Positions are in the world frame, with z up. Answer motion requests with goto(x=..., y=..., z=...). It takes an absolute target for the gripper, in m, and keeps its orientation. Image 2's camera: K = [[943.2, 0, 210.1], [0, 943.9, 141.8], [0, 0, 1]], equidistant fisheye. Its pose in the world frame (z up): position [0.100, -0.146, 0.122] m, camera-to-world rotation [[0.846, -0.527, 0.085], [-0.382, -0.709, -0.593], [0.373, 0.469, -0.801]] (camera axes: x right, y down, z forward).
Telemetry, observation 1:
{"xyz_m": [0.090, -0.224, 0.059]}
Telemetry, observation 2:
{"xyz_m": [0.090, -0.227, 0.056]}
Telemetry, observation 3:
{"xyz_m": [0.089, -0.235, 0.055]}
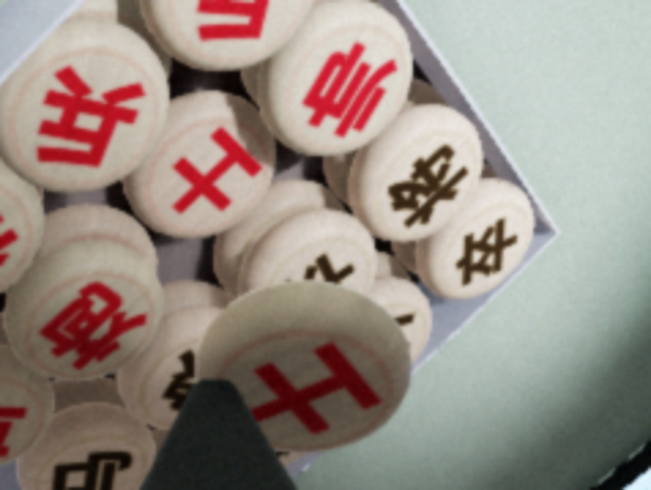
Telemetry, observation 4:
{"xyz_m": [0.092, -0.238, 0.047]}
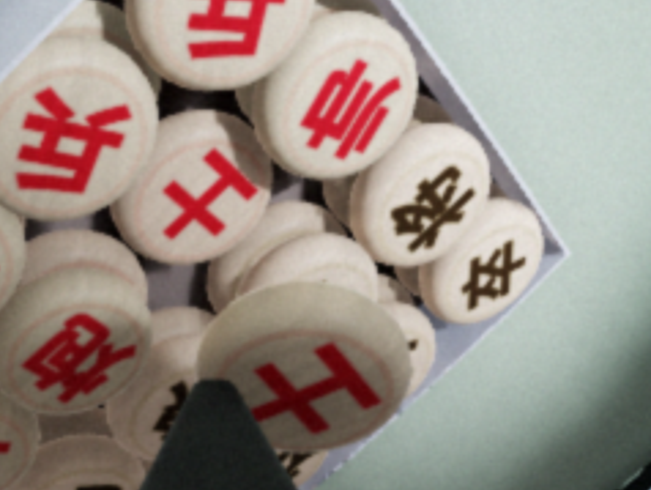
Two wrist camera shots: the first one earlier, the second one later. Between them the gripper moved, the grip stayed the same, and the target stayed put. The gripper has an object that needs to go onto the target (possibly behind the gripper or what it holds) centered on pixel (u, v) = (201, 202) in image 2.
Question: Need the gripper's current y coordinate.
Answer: -0.238 m
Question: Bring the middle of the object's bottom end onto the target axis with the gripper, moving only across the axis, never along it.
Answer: goto(x=0.092, y=-0.238, z=0.047)
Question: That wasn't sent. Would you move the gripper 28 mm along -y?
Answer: goto(x=0.092, y=-0.266, z=0.047)
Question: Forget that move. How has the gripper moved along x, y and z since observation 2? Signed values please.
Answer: [0.002, -0.011, -0.009]
